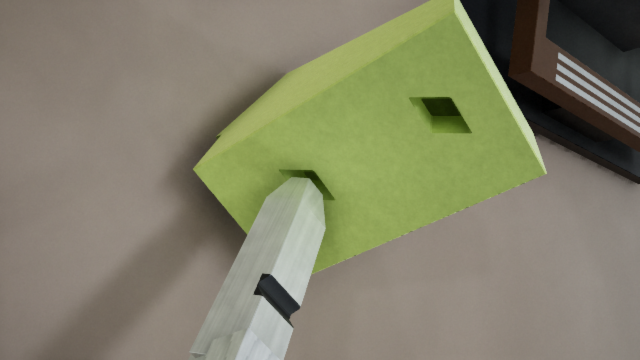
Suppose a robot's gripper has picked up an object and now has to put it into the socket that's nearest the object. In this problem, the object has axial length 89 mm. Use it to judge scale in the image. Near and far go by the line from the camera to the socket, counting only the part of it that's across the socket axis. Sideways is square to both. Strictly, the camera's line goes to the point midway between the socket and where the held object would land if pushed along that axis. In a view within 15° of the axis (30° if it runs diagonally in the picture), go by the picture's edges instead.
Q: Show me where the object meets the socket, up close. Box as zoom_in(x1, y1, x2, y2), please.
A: zoom_in(210, 100, 430, 320)
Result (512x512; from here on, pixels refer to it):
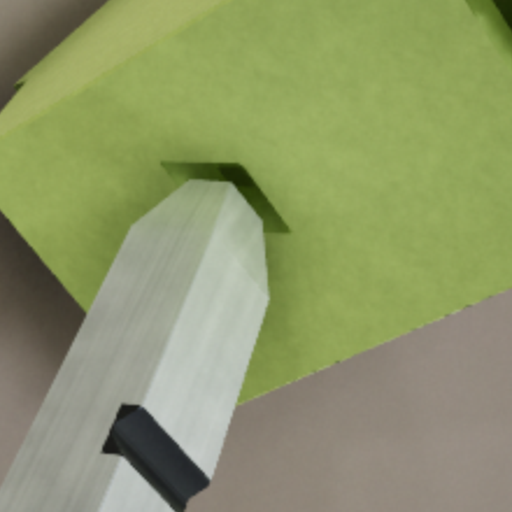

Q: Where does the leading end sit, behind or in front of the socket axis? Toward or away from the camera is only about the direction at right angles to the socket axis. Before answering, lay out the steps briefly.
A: Leading end at (226, 199), socket at (226, 197)
Gap along the axis ≈ 3.0 mm
Pushed straight in, it lands at (231, 186)
Its miss has a component of 12.3 px toward the viewer
Scale that way ≈ 7.12 px/mm
Offset = 12.3 / 7.12 = 1.7 mm
So: In front

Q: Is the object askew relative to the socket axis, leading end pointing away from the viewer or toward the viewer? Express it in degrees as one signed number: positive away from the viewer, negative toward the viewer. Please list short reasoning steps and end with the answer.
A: Leading end at (226, 199)
30 mm back along its center line: (153, 378)
If it were straight, that would be at (157, 358)
The difference has a component of 20.4 px away from the viewer
At about 7.92 px/mm, that's 20.4 / 7.92 = 2.6 mm
Its tail end leans asin(2.6 / 30) = 5° that way, so its leading end points toward the viewer
So: -5
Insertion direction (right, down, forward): [0.20, -0.49, 0.85]
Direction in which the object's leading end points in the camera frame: [0.21, -0.56, 0.80]
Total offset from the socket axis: 1.7 mm
